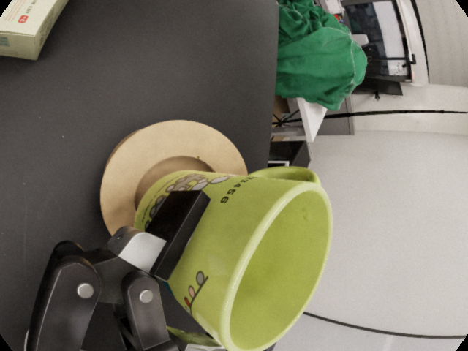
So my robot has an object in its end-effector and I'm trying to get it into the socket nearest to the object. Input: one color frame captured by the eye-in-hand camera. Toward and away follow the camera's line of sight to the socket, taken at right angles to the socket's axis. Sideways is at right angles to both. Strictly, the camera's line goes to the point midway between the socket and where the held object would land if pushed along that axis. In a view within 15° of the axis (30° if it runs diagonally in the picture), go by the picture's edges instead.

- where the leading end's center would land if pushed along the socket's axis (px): (177, 208)
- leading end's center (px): (186, 224)
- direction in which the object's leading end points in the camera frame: [-0.68, -0.08, 0.73]
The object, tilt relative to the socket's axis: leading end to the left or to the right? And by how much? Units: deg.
16° left
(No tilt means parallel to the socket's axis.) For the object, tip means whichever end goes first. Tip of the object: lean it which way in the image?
Right
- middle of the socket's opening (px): (181, 202)
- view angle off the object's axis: 34°
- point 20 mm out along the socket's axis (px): (186, 211)
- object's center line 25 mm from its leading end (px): (204, 234)
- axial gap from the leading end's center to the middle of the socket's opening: 3.18 cm
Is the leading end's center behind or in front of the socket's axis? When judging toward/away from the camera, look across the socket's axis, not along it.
behind
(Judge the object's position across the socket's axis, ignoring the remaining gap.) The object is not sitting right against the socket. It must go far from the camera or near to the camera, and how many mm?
Near to the camera, by 3.0 mm.
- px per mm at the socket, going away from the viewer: 1.0
